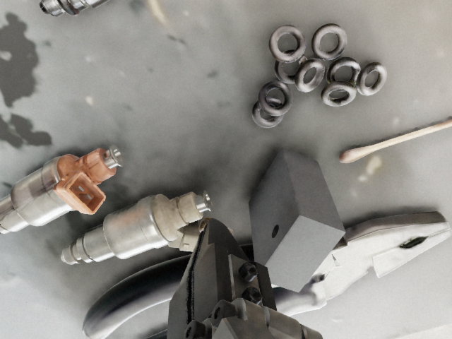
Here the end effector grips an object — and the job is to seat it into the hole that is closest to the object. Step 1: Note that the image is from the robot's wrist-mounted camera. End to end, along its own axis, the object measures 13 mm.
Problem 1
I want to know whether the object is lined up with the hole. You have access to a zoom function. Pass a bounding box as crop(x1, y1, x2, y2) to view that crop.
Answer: crop(170, 160, 300, 290)
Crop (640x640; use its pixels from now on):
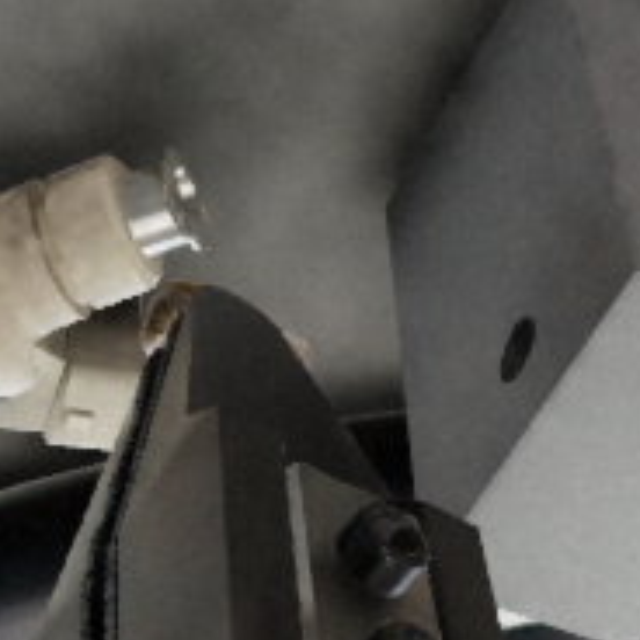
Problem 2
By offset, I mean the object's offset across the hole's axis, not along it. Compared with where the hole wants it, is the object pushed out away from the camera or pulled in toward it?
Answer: Pushed out
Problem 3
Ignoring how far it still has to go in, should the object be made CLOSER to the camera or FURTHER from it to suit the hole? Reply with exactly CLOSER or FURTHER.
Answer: CLOSER
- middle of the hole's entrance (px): [517, 348]
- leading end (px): [302, 366]
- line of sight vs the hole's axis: 67.6°
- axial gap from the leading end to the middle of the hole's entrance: 14.8 mm
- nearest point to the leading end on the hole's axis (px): [352, 289]
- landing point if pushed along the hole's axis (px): [464, 422]
